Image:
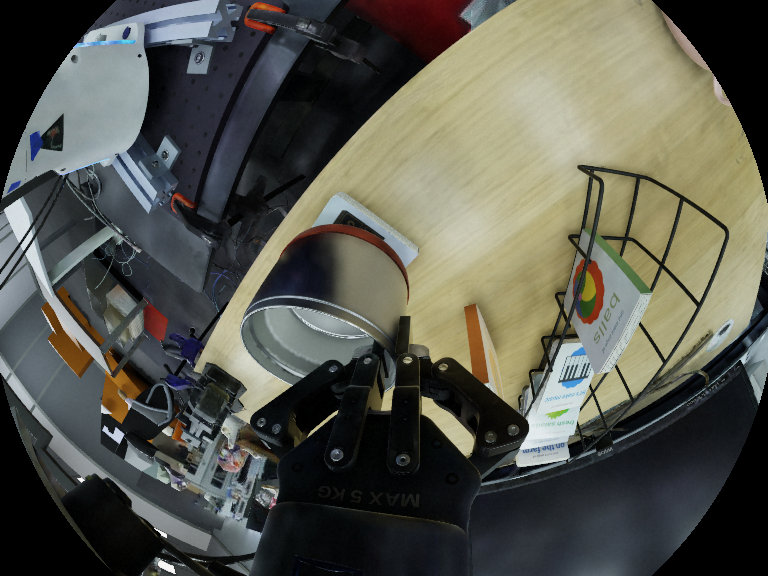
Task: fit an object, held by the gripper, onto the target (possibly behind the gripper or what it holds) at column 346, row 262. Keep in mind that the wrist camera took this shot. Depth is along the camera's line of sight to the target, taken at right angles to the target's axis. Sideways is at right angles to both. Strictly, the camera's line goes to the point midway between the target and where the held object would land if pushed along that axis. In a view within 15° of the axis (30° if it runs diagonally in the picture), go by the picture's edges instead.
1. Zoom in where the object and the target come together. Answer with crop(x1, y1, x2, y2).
crop(250, 100, 520, 370)
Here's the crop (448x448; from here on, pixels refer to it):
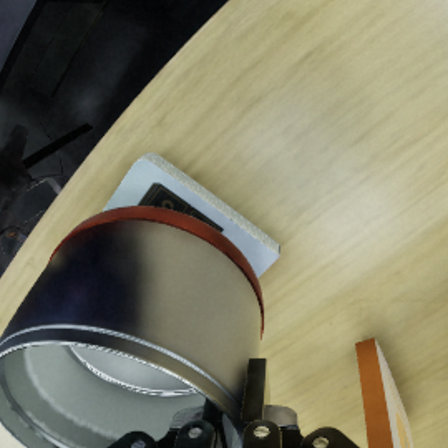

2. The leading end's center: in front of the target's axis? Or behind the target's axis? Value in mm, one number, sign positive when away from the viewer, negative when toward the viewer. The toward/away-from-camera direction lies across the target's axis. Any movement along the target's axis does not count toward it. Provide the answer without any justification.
+4.2

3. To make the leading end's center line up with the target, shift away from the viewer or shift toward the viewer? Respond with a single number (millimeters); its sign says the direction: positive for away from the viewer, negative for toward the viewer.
-4.2

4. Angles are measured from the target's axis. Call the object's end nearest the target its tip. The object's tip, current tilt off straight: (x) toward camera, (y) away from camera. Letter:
x

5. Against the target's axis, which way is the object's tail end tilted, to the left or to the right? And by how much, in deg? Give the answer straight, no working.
Right, 3°

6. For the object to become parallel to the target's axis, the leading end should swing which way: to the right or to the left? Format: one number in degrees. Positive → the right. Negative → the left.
+3
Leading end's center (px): [155, 297]
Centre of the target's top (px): [160, 268]
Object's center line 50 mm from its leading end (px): [130, 370]
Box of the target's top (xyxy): [59, 152, 280, 359]
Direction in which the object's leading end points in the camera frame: [0.13, -0.68, 0.72]
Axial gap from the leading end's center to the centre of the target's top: 19.5 mm
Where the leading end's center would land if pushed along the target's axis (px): [164, 277]
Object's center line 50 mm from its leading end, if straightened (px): [127, 361]
